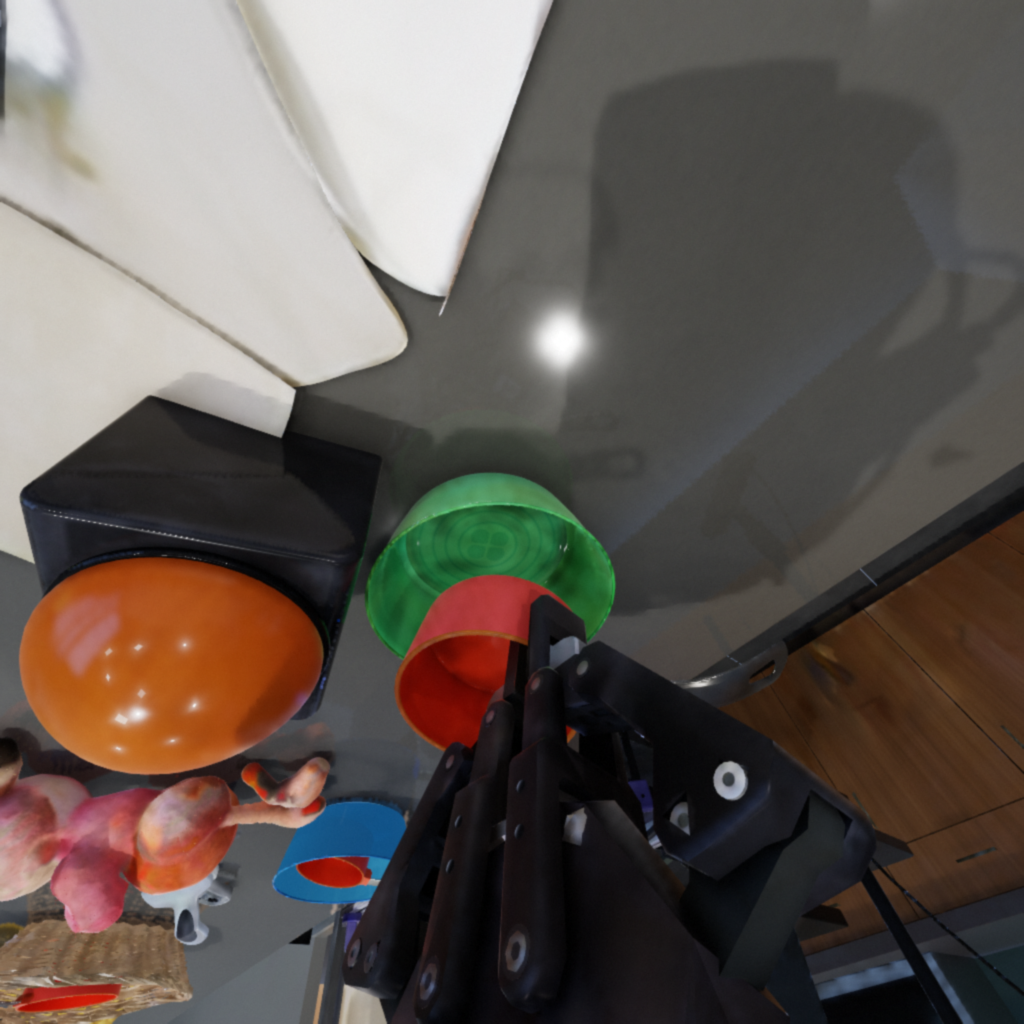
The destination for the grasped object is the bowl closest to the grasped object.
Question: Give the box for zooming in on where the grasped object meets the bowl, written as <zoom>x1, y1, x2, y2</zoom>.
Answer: <zoom>250, 310, 790, 850</zoom>
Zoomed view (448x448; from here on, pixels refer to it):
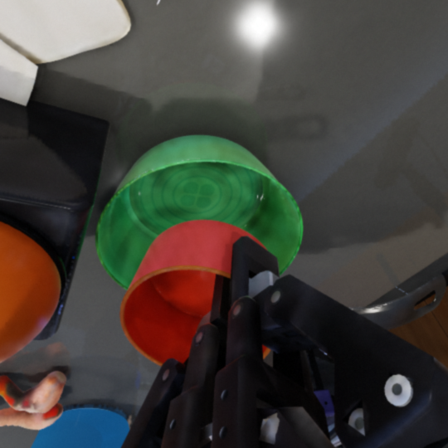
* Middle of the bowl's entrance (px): (202, 244)
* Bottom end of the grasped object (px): (213, 269)
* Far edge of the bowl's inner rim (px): (209, 304)
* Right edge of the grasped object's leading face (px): (277, 272)
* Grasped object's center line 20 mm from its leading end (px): (206, 298)
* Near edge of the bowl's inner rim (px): (192, 162)
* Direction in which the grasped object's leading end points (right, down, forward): [0.14, -0.48, 0.86]
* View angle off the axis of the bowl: 47°
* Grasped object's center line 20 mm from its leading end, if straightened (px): (217, 301)
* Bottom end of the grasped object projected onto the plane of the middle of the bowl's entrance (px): (209, 242)
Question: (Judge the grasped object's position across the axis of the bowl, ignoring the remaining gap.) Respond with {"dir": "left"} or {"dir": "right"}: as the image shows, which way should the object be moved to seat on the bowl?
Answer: {"dir": "left"}
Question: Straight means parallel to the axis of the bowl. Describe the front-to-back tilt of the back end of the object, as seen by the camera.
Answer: Leaning toward the camera
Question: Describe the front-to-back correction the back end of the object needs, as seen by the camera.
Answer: Leaning away from the camera
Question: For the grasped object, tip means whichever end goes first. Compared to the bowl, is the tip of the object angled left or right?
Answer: Right.
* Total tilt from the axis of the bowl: 16°
